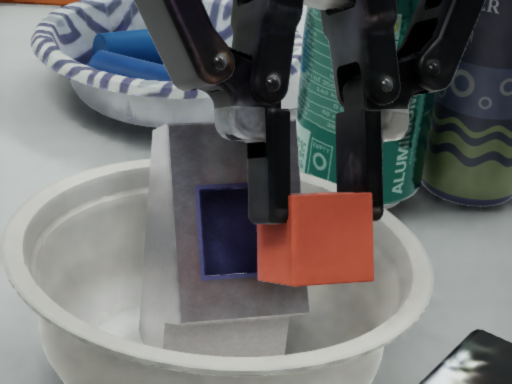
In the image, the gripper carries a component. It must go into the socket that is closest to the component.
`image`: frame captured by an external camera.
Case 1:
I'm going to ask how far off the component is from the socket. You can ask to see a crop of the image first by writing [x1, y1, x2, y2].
[160, 100, 390, 330]
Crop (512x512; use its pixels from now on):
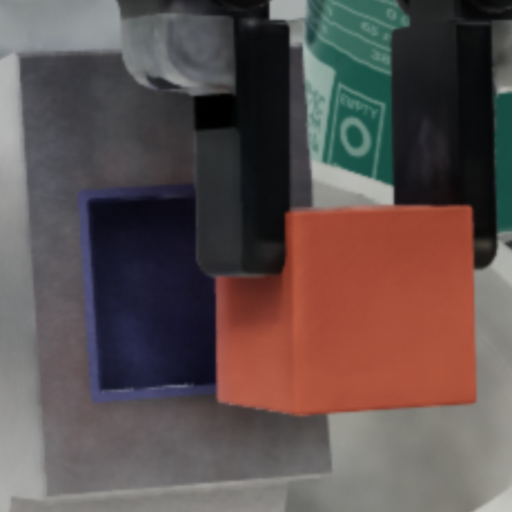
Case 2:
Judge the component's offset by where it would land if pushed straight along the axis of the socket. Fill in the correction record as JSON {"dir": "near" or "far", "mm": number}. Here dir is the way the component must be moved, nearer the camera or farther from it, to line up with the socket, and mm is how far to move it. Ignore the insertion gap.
{"dir": "near", "mm": 13}
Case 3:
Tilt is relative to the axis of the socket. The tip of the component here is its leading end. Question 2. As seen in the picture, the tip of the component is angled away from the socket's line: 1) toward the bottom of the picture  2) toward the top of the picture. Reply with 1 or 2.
2
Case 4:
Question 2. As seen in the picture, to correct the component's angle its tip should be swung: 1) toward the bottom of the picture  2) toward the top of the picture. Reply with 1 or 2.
1
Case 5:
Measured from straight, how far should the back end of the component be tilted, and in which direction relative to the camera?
4°, toward the camera
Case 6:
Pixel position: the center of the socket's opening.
(184, 289)
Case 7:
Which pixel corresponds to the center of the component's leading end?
(303, 302)
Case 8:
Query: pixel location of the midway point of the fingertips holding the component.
(349, 272)
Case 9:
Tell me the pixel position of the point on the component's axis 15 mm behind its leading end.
(344, 308)
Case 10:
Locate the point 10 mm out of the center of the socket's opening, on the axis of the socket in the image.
(203, 287)
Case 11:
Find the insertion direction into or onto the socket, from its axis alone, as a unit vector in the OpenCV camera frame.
[-0.30, 0.06, 0.95]
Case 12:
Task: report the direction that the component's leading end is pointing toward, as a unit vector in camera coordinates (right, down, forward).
[-0.38, -0.03, 0.92]
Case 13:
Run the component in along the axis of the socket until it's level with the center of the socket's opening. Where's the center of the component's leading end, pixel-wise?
(262, 306)
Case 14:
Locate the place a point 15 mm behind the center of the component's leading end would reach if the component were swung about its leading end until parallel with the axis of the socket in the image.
(336, 299)
